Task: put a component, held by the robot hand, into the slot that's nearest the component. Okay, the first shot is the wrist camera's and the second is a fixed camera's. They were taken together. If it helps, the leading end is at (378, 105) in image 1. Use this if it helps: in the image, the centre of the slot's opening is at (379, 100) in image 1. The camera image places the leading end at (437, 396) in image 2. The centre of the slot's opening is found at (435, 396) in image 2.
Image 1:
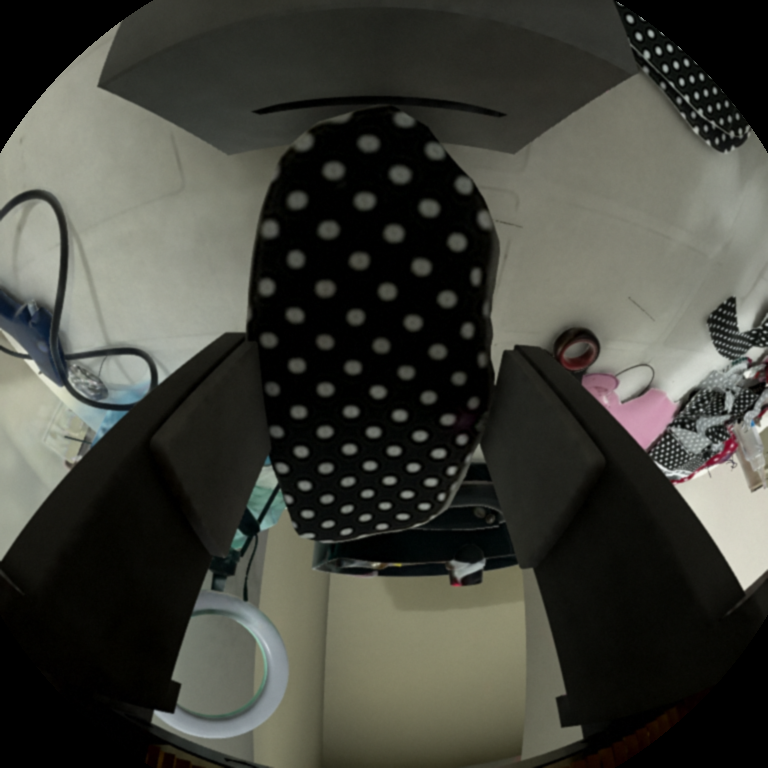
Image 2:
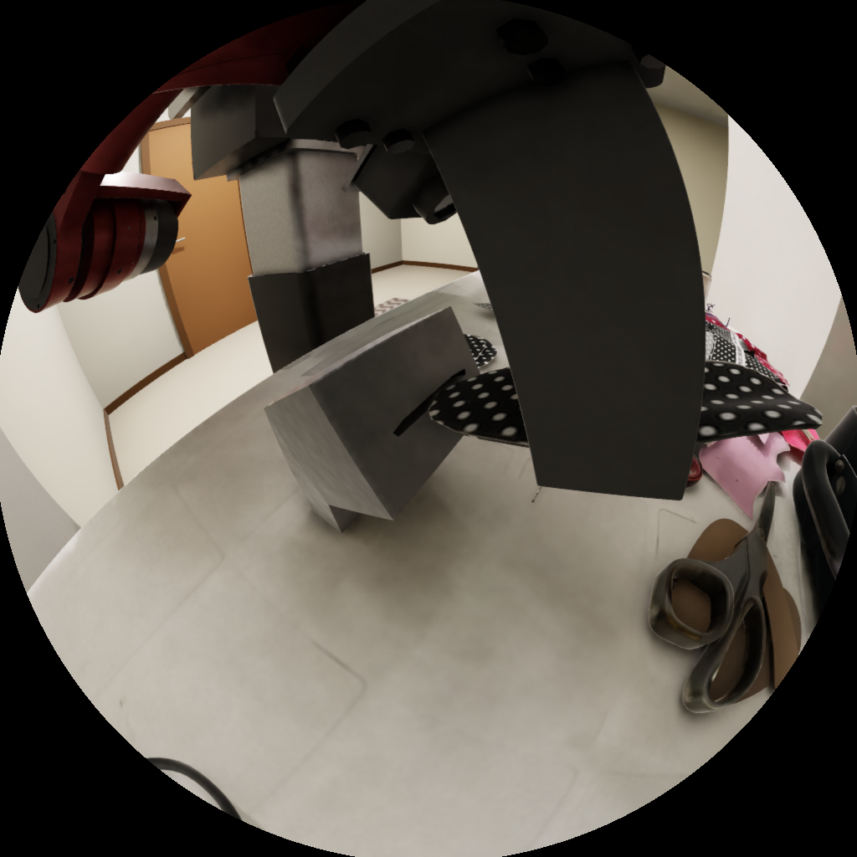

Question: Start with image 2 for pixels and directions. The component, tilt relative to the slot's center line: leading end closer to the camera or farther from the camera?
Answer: Closer
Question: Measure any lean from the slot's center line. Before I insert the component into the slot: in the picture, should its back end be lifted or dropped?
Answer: Lifted
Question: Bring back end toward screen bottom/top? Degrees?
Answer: Toward screen top, 6°
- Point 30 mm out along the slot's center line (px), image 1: (376, 254)
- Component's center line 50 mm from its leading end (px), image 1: (372, 360)
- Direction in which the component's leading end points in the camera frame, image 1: [0.03, -0.88, -0.48]
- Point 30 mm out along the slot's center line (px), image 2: (512, 382)
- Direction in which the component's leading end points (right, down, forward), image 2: [-0.77, -0.02, 0.63]
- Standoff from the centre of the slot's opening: 1 mm
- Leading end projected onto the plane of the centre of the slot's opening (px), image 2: (435, 397)
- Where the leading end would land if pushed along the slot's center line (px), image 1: (378, 100)
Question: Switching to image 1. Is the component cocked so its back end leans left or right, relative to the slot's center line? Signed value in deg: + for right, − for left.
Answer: 0
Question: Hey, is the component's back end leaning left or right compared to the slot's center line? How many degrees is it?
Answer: 0 degrees
